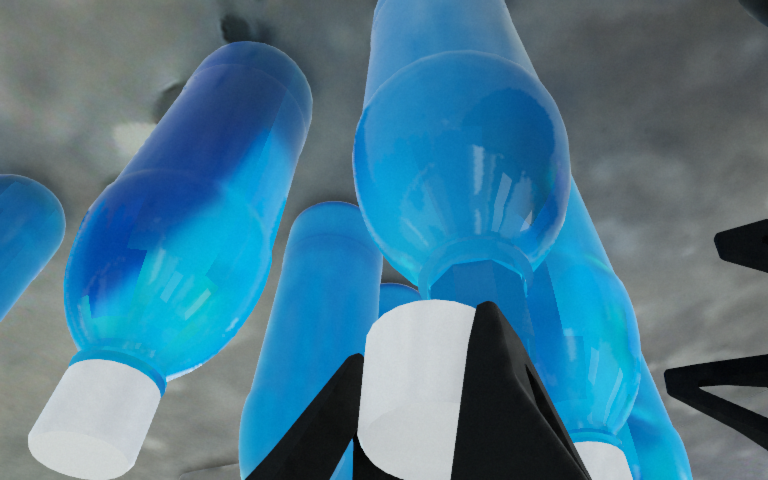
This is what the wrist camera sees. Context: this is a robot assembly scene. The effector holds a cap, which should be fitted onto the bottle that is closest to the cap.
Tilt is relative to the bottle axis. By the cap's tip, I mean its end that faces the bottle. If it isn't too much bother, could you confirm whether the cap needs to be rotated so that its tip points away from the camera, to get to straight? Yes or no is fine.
No
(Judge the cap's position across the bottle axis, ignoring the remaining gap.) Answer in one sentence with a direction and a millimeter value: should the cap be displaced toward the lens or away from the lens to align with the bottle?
It should be displaced 9.4 mm away from the lens.
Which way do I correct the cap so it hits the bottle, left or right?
right
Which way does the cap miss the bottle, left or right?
left
